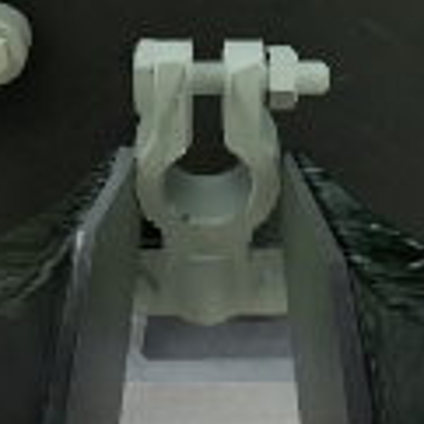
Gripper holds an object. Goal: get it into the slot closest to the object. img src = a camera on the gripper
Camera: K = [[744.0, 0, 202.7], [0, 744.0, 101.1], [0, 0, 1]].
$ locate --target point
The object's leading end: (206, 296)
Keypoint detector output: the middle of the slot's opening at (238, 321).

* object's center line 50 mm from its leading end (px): (207, 104)
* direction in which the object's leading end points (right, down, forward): [0.00, 0.85, 0.53]
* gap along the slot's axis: 12.8 mm
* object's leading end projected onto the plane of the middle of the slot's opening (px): (206, 325)
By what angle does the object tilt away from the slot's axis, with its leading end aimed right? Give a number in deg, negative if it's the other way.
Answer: 0
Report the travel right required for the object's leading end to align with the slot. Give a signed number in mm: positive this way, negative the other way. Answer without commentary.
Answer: 7.5
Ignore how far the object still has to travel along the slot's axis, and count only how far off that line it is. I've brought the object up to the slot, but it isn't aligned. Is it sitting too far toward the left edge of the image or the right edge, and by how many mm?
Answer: The left edge, 7.5 mm
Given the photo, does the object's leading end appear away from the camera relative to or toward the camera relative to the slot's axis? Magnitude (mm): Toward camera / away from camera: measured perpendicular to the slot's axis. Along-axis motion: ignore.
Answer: toward, 1.0 mm
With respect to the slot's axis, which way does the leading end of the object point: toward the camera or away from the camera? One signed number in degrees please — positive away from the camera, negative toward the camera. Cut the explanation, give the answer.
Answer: -13
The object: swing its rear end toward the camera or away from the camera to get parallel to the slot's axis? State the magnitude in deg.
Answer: toward, 13°
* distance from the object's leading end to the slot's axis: 7.6 mm
